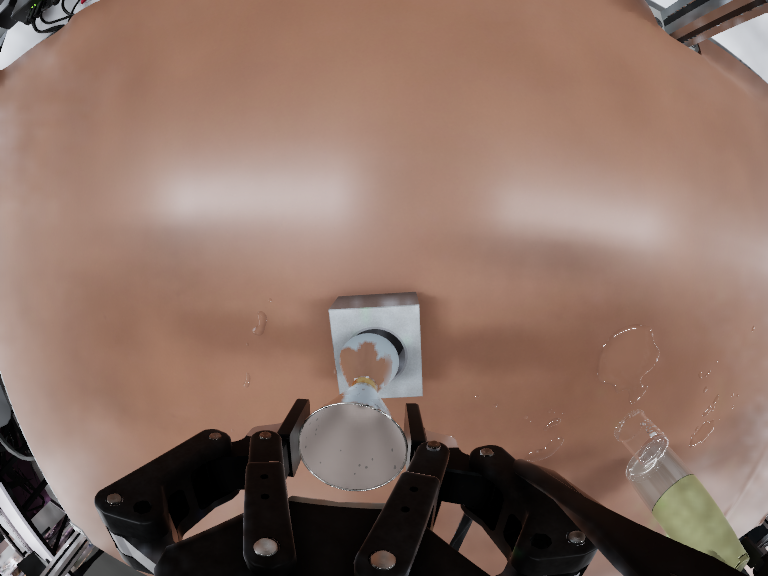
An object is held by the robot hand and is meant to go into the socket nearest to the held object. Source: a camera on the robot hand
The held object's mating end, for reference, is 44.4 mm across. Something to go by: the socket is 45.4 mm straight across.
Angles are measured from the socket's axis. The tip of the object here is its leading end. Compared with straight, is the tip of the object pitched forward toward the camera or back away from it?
The tip is pitched back away from the camera.
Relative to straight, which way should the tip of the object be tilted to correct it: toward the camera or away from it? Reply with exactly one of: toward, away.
toward
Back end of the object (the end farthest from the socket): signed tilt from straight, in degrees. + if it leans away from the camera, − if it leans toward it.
-6°
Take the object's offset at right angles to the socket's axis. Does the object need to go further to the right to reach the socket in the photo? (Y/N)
Y
